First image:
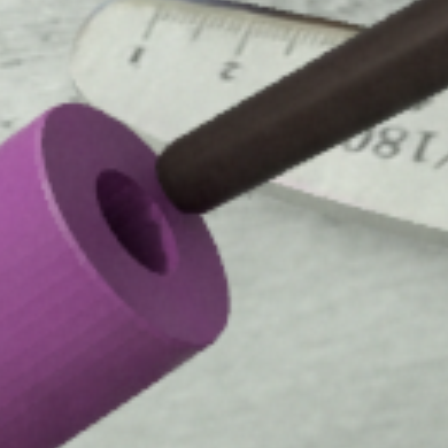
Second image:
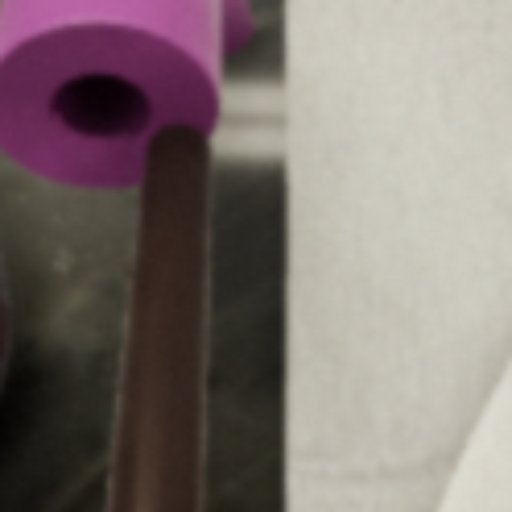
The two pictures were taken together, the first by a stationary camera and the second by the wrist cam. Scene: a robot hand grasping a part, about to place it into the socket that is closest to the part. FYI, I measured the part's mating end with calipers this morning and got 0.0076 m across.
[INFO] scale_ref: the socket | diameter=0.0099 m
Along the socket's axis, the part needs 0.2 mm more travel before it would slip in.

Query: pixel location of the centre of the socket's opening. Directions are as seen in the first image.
[137, 222]
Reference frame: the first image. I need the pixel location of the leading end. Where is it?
[168, 188]
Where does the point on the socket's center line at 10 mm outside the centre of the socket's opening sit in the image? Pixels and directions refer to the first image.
[229, 157]
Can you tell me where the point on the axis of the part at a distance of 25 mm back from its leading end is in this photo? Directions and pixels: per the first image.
[419, 51]
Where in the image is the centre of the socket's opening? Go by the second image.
[99, 111]
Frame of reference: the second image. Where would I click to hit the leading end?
[180, 136]
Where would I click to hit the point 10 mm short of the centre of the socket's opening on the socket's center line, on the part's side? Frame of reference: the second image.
[92, 182]
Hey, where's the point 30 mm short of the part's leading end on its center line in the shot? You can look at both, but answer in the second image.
[161, 398]
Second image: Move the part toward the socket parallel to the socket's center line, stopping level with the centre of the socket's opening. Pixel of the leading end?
[180, 135]
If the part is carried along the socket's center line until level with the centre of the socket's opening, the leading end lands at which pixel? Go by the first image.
[167, 189]
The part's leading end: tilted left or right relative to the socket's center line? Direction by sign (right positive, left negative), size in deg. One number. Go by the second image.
1
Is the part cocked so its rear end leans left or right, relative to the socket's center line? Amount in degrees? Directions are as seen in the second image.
left, 1 degree
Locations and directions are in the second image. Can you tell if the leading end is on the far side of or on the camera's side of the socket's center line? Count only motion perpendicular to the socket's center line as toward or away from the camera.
far side
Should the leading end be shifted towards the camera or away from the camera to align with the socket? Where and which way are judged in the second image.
towards
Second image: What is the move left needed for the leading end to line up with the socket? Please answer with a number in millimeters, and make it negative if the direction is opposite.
8.0
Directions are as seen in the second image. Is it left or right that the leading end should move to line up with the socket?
left
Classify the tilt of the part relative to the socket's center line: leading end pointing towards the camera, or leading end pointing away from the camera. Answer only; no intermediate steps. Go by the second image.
towards
